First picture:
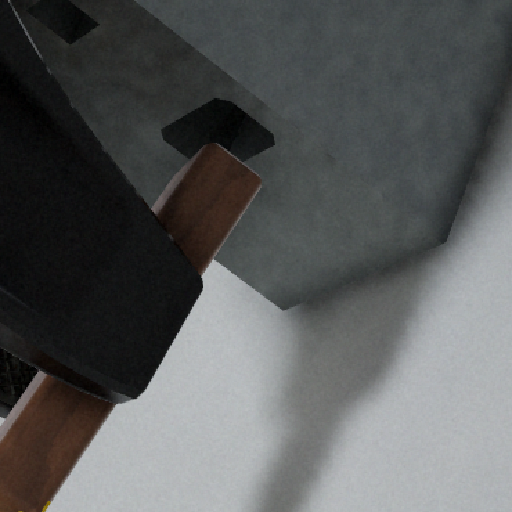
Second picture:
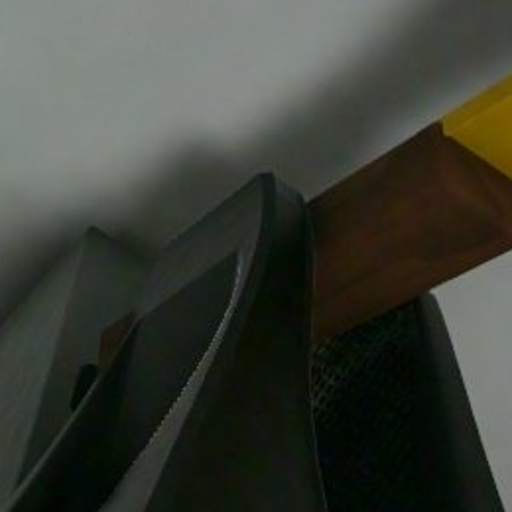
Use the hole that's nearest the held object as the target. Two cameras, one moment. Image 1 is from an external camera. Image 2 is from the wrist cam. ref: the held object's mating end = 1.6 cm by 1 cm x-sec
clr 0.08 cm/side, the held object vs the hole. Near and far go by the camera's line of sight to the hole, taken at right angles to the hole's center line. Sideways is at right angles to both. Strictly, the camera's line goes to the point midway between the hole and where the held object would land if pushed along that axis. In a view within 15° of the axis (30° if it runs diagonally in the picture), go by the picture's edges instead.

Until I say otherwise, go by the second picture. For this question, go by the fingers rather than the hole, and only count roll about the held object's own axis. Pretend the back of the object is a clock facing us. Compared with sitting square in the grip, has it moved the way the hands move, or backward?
It has moved backward, 10°.
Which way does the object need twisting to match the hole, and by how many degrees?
Clockwise, 12°
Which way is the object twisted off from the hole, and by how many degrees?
Counterclockwise, 12°
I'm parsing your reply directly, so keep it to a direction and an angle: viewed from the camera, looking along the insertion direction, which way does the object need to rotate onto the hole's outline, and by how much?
clockwise 12°
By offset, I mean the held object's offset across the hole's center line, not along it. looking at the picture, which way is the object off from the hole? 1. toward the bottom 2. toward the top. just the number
2
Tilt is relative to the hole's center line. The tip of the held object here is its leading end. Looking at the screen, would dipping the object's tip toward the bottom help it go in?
Yes
